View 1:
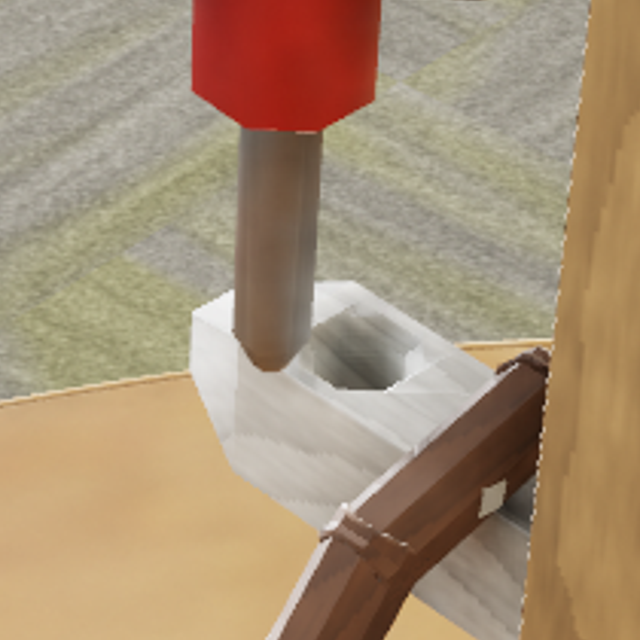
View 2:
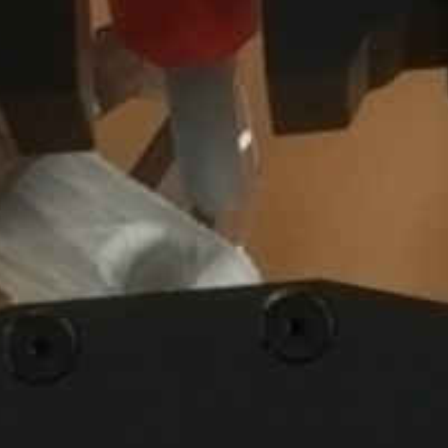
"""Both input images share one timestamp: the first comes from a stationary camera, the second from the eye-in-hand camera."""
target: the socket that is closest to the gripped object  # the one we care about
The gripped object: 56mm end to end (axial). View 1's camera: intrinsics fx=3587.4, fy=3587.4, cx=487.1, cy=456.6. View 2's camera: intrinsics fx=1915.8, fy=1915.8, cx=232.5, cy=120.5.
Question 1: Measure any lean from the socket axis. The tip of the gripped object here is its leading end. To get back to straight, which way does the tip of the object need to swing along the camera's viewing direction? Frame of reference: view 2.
Away from the camera
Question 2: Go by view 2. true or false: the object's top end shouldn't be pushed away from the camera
true
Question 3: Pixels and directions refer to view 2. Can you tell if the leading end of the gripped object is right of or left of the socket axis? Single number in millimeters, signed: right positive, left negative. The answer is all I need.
7.3
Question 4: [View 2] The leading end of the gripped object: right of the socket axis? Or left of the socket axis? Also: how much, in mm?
7.3 mm right
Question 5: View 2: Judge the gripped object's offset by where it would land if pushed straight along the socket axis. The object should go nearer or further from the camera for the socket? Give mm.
Nearer, 3.8 mm.
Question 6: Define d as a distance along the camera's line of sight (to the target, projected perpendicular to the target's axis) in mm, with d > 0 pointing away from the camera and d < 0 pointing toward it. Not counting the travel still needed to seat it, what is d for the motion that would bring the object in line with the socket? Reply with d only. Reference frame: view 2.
-3.8
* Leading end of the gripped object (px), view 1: [270, 363]
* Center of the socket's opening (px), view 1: [361, 352]
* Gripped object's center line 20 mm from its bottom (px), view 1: [280, 157]
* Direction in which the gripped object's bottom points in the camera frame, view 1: [-0.08, 0.73, 0.68]
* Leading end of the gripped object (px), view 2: [216, 206]
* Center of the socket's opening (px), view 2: [148, 263]
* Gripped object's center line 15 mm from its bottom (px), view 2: [202, 105]
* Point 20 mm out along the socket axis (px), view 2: [123, 142]
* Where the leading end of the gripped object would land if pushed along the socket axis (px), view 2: [217, 216]
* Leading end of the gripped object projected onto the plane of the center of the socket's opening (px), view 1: [269, 382]
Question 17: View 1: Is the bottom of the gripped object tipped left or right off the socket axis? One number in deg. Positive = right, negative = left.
0
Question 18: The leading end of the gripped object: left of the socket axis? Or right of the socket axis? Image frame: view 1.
Left
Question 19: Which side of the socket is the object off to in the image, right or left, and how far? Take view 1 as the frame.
Left, 6.9 mm
